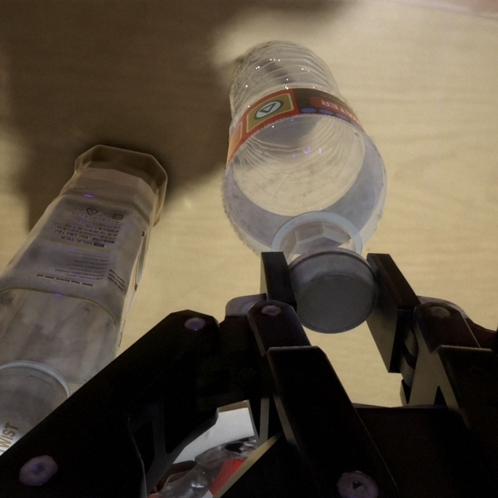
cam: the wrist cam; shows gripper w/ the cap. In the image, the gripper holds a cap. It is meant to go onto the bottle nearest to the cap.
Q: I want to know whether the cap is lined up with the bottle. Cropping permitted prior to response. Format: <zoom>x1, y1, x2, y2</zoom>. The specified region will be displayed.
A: <zoom>240, 190, 400, 350</zoom>
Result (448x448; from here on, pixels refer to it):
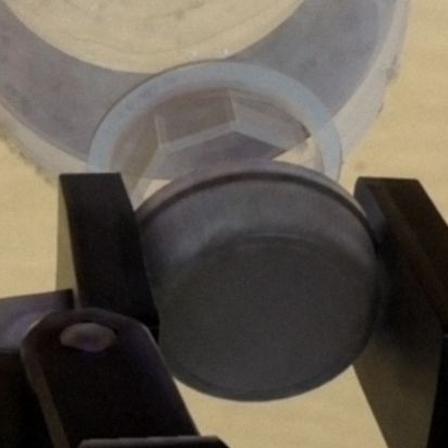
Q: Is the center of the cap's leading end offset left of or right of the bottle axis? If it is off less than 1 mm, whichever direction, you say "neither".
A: neither
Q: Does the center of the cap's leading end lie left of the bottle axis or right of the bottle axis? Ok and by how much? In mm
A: 0.4 mm right
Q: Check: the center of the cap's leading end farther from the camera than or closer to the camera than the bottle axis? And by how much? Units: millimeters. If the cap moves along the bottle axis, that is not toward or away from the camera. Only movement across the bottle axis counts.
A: 2.2 mm farther
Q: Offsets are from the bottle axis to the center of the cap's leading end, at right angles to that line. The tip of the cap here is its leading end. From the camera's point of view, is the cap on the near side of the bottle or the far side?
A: The far side.
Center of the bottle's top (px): [227, 208]
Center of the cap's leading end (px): [242, 260]
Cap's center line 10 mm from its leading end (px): [255, 313]
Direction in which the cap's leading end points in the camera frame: [-0.01, -0.52, 0.85]
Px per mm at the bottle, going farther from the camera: 6.9
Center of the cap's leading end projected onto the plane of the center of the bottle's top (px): [233, 222]
